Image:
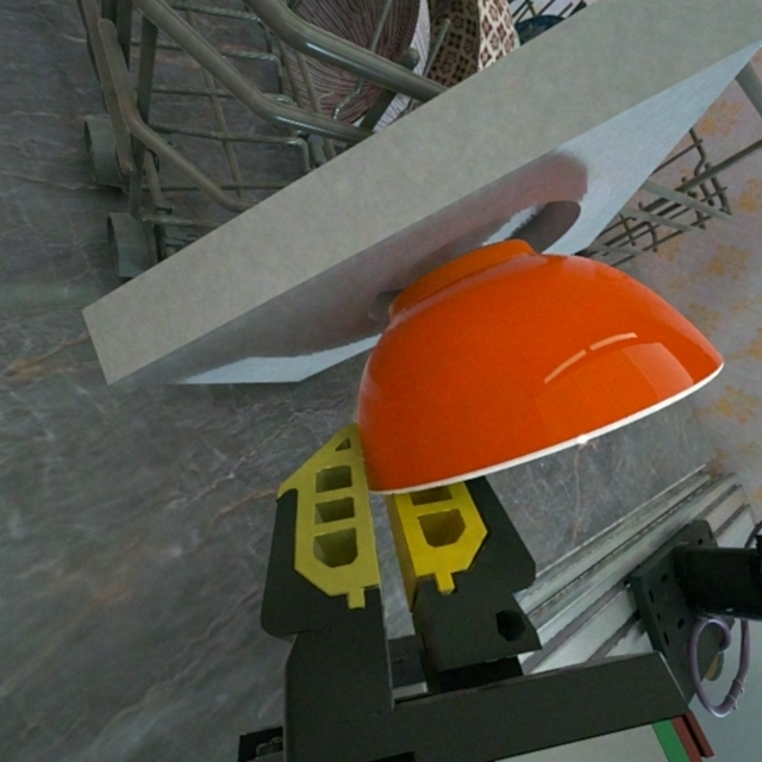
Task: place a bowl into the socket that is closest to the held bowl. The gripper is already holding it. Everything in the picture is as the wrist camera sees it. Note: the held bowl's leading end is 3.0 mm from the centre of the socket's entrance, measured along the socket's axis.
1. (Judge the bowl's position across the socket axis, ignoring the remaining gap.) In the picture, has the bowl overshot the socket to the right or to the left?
It has overshot to the left.
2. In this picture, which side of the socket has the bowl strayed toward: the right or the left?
It has strayed toward the left.
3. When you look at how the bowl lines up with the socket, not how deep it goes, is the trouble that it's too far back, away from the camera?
No
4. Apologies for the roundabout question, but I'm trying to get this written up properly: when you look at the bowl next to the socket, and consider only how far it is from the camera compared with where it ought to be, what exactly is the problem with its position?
It's too close to the camera
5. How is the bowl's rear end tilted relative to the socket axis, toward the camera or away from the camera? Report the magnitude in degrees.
Toward, 1°
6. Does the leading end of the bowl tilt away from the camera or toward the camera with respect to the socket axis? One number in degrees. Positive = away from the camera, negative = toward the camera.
+1
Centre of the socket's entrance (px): (468, 272)
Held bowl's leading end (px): (455, 280)
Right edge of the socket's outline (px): (579, 216)
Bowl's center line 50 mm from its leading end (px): (509, 406)
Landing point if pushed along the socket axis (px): (451, 273)
